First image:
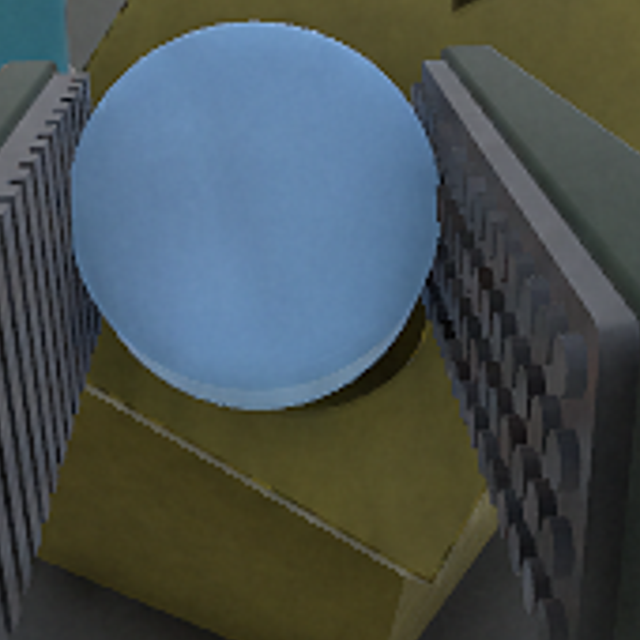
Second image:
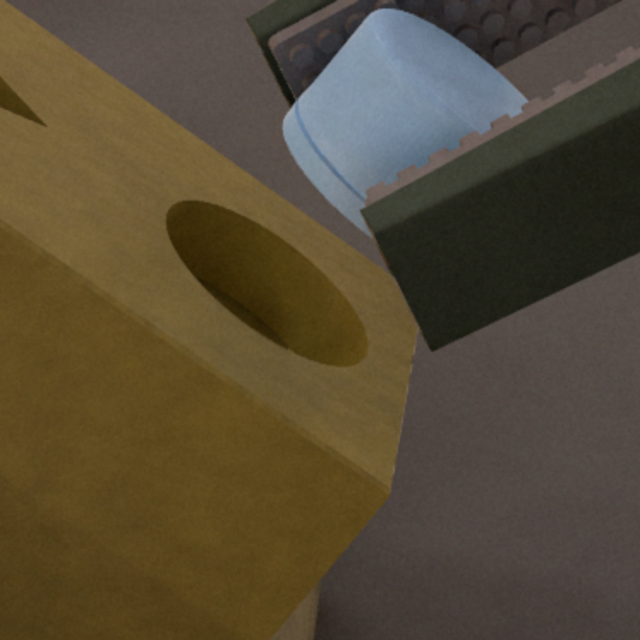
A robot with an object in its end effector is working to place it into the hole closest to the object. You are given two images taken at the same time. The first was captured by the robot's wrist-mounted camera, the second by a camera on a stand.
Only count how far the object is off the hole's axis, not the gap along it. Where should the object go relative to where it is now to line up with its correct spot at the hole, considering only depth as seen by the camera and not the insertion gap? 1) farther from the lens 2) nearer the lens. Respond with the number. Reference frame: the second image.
1
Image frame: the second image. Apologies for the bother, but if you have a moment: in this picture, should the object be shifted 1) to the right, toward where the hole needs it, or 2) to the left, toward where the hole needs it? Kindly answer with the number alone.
2
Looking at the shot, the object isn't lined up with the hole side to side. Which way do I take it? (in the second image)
Left
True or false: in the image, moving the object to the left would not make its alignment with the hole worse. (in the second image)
True
